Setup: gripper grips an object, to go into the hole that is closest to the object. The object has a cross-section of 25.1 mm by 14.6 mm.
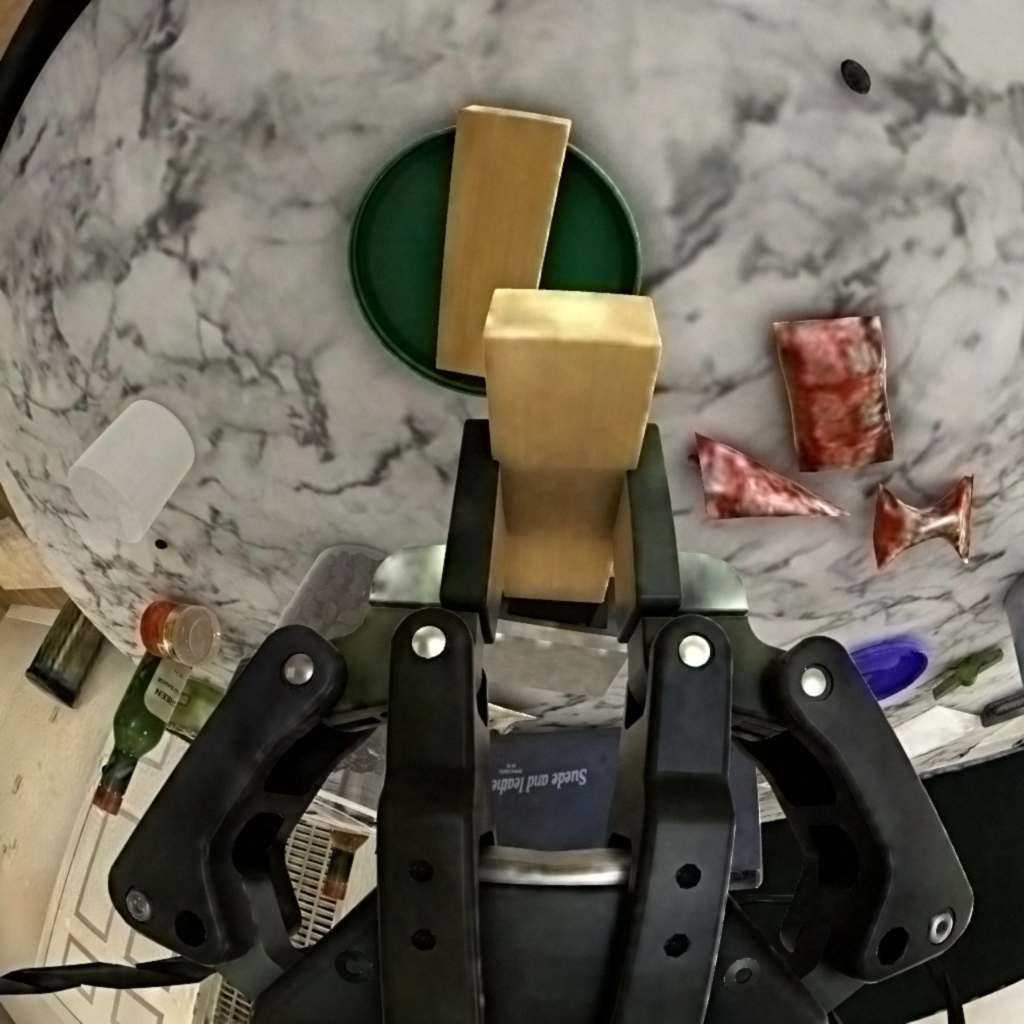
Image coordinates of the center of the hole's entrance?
(559, 597)
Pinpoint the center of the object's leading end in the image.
(554, 576)
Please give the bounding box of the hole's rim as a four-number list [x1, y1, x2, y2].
[506, 566, 608, 629]
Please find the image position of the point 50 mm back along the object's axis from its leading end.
(565, 435)
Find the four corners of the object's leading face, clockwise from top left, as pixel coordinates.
(509, 549), (603, 555), (603, 604), (503, 597)
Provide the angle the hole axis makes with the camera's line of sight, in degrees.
36 deg
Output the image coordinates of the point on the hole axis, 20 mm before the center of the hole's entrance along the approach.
(574, 549)
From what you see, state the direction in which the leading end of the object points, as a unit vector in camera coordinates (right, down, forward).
[0.03, 0.61, 0.80]
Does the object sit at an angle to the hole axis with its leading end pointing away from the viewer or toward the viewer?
away
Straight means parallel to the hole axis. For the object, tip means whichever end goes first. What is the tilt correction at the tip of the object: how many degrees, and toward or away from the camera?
8° toward the camera
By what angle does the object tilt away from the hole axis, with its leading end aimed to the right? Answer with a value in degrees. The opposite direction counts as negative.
5
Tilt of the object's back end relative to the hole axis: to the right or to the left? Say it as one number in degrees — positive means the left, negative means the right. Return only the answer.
5
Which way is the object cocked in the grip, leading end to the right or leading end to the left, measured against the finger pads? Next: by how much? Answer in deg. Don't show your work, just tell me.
0 deg
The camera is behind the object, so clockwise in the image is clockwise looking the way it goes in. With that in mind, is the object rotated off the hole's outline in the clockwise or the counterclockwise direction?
It's rotated off in the counterclockwise direction.
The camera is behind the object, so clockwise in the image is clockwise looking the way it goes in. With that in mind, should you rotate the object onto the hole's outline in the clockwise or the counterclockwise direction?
Rotate it in the clockwise direction.
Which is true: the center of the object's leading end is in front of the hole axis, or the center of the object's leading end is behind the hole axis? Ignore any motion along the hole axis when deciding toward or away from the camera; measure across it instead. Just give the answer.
behind
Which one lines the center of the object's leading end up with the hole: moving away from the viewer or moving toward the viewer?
toward
